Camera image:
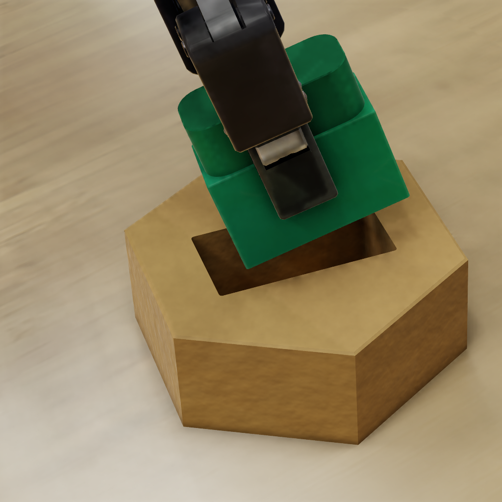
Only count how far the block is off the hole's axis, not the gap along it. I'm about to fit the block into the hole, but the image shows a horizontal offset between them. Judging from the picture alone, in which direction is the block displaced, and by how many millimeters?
Right, 10 mm.
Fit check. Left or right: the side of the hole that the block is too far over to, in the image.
Right
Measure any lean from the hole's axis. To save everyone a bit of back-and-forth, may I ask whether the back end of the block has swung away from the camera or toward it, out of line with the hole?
Away
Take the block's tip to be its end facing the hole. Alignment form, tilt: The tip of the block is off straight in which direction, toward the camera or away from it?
The tip is off straight by 4° toward the camera.
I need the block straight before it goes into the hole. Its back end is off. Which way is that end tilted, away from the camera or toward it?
Away from the camera.
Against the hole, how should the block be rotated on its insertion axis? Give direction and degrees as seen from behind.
Anticlockwise 5°
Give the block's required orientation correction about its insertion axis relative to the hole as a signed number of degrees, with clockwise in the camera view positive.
-5°
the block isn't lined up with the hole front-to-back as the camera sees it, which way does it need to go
forward, toward the camera
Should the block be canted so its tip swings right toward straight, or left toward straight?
Left
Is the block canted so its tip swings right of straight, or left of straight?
Right
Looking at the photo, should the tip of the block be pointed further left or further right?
It should be pointed further left.
